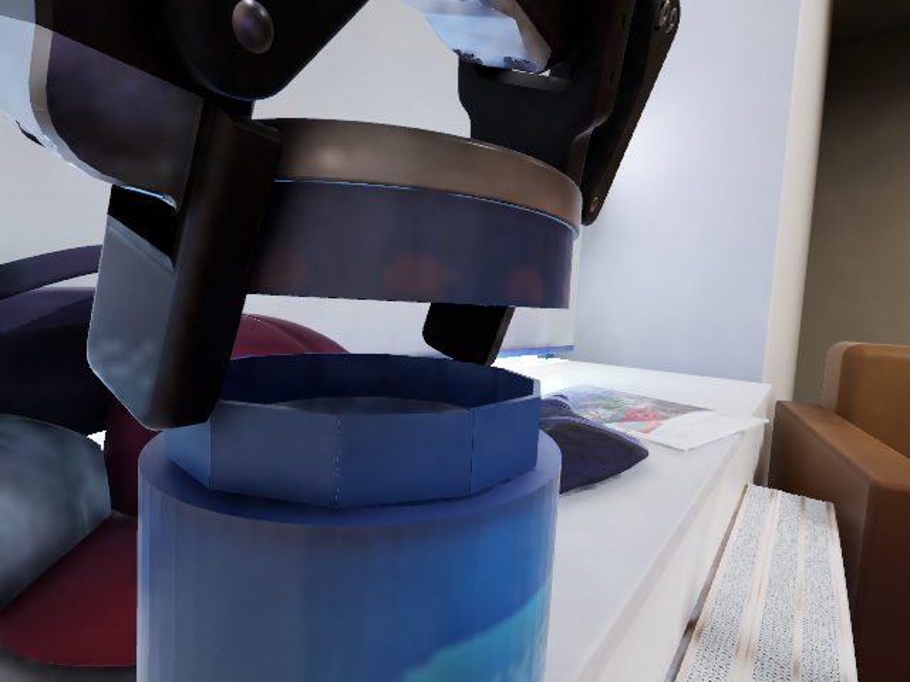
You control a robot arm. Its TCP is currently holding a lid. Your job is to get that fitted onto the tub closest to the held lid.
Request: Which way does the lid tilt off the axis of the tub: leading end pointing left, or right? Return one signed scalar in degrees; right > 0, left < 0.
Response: 0
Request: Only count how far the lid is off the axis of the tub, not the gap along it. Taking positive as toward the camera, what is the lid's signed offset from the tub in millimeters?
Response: -3 mm
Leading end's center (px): (378, 300)
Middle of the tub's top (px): (372, 371)
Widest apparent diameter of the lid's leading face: 415 px
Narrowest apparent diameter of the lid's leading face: 2 px
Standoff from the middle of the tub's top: 14 mm
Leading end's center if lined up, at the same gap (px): (375, 300)
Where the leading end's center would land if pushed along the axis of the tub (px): (375, 369)
